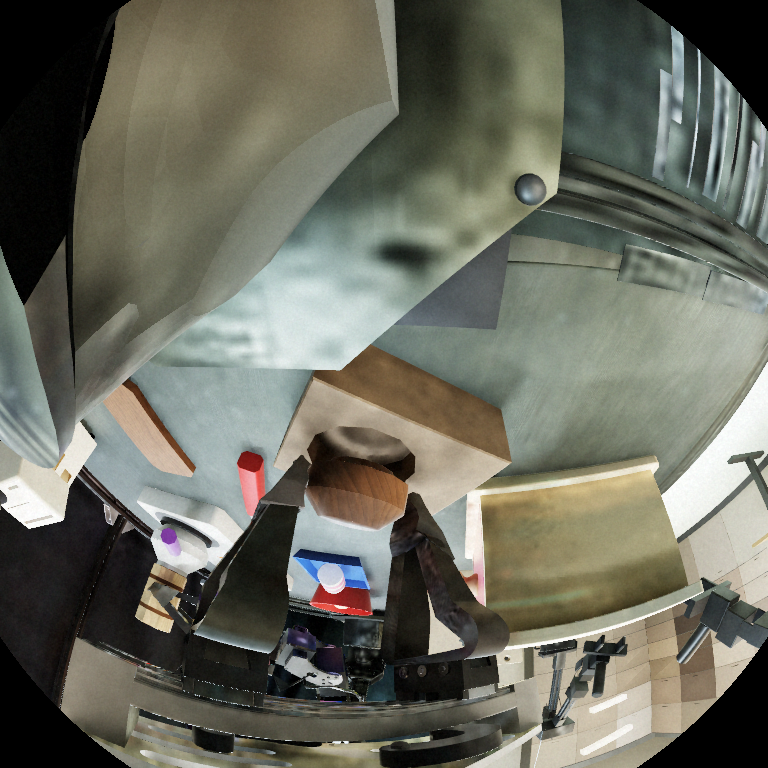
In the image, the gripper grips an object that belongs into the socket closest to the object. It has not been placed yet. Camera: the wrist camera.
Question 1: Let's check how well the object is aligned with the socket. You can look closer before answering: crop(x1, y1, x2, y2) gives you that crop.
crop(270, 330, 450, 510)
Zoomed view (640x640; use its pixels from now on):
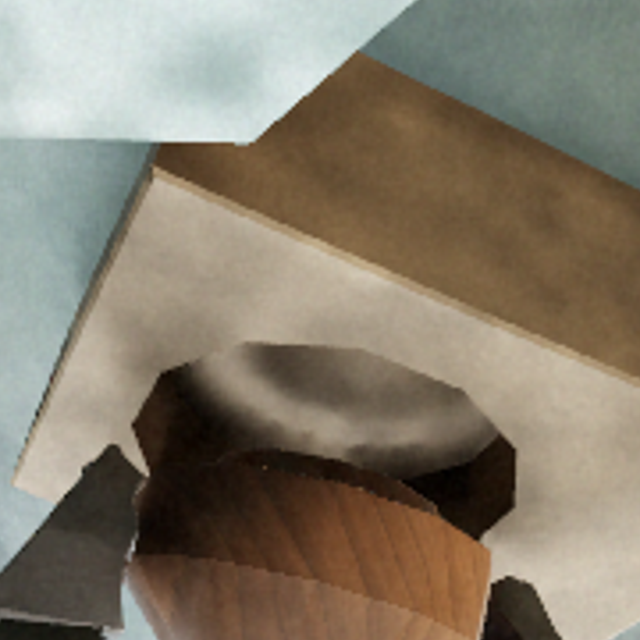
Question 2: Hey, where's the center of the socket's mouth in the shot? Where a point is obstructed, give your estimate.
x=323, y=470
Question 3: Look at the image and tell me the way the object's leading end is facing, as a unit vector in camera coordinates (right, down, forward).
[0.20, -0.81, 0.55]
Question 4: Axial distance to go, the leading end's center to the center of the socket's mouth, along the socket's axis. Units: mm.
3.8 mm
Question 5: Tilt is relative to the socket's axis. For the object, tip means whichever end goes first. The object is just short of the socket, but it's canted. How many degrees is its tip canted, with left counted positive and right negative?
-3.9°
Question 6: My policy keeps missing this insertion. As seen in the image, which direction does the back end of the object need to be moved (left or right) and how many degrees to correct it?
Right, 3.9 degrees
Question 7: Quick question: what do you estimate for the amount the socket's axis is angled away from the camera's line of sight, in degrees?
56.2 degrees
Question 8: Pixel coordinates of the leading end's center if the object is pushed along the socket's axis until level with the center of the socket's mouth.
x=330, y=469
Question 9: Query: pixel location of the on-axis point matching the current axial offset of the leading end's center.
x=319, y=495
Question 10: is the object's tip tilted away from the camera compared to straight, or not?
no
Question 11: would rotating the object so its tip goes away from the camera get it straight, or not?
yes
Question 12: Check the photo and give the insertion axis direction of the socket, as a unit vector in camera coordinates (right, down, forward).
[0.10, -0.66, 0.75]
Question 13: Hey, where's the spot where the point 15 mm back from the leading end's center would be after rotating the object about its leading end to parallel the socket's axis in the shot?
x=308, y=600
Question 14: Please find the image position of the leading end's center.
x=326, y=494
